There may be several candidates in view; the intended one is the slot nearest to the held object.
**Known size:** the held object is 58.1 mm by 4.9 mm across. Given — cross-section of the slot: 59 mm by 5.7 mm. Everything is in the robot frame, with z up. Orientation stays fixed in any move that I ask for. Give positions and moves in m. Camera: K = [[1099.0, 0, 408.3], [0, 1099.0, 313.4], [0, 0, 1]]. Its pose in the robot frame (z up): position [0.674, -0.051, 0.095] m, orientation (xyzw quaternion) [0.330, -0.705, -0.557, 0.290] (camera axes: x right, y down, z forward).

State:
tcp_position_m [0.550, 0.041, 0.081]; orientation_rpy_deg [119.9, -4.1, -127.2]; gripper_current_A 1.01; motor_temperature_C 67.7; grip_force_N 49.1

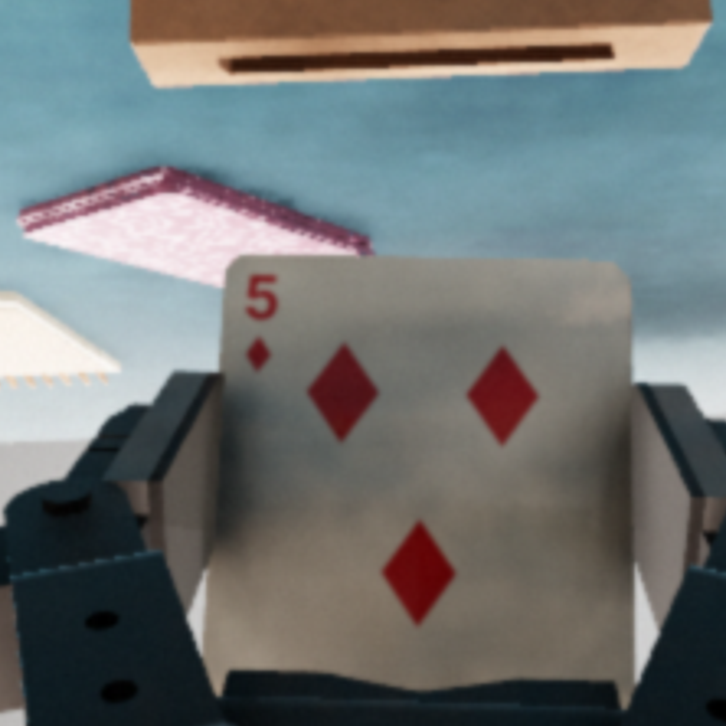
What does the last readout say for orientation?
[119.9, -4.1, -127.2]
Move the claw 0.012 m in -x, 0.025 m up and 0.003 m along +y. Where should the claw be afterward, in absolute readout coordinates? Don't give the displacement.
[0.538, 0.044, 0.106]
